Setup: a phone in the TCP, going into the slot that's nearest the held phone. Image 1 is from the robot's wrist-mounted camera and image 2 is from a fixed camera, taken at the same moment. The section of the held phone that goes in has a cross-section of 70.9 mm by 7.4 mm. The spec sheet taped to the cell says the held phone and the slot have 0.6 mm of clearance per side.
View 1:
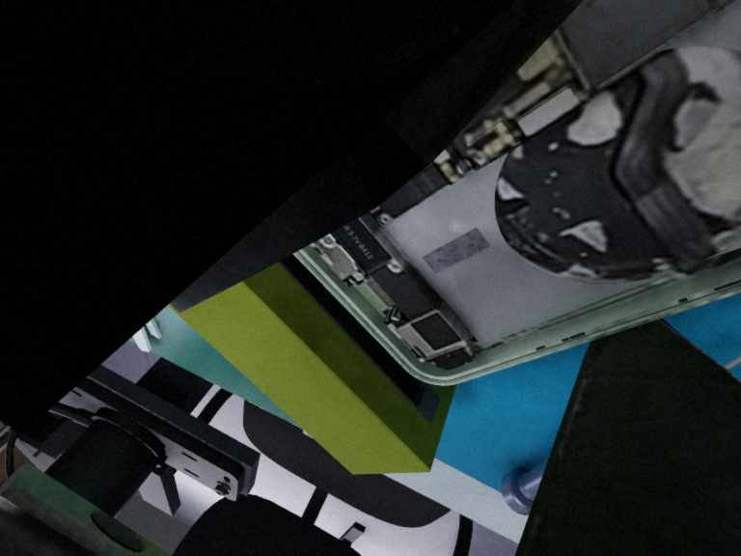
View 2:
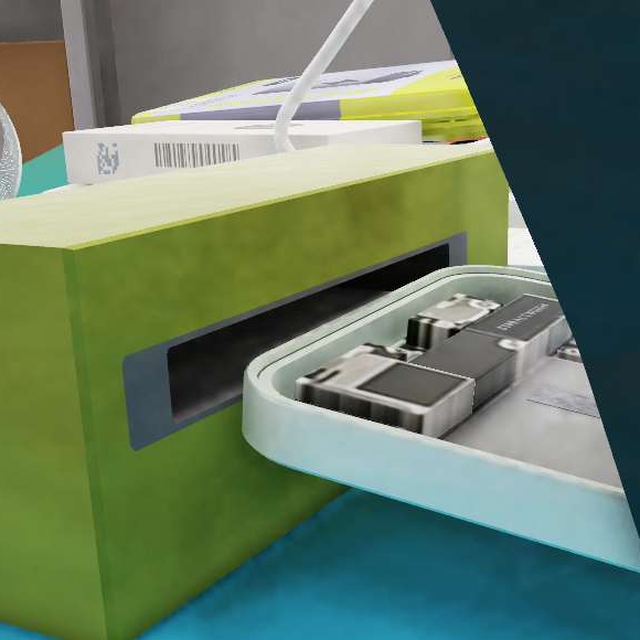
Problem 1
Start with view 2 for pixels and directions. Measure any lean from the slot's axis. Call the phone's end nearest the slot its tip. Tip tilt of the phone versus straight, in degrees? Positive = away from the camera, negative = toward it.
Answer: -2.6°
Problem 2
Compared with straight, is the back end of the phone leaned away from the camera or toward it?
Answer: Away from the camera
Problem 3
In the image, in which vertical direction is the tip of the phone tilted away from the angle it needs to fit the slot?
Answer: Up
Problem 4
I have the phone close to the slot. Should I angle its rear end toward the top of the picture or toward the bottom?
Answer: Top
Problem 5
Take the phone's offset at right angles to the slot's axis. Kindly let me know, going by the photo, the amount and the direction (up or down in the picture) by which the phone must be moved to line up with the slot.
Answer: Up, 1.8 mm
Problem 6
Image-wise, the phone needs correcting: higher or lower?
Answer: Higher
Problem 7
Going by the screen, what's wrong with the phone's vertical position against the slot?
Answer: It's low
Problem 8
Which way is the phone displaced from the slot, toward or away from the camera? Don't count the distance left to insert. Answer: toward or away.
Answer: away
